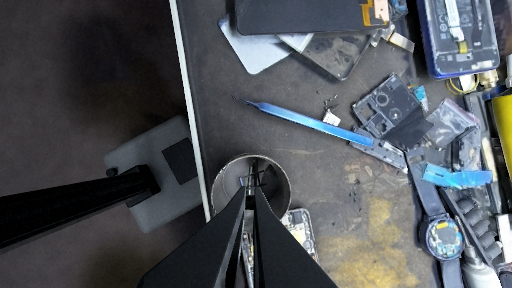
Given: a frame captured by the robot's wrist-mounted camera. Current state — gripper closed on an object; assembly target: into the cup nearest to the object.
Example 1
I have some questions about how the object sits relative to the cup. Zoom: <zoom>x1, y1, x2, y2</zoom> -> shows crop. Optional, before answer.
<zoom>180, 130, 320, 270</zoom>
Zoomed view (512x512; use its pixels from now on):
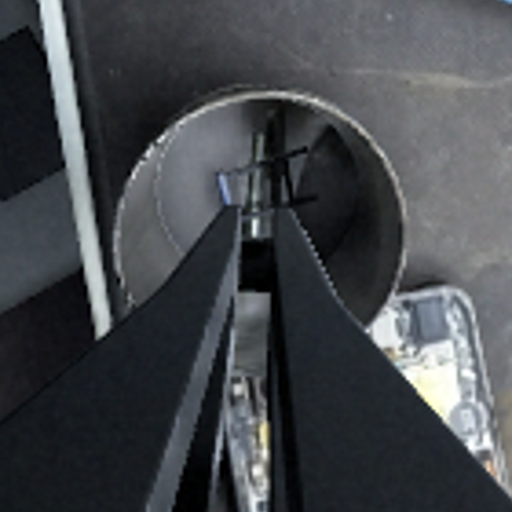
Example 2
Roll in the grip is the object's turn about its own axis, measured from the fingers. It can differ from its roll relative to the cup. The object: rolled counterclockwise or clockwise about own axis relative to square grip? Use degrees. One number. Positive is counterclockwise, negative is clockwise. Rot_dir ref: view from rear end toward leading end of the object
-1
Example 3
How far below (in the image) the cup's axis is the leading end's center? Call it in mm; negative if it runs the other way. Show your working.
Leading end at [255, 260], cup at [261, 234]
Gap along the axis ≈ 5.8 mm
Pushed straight in, it lands at [255, 251]
Its miss has a component of 17.0 px down in the image
Scale that way ≈ 5.19 px/mm
Offset = 17.0 / 5.19 = 3.3 mm
Final answer: 3.3
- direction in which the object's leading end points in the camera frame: [-0.05, 0.12, 0.99]
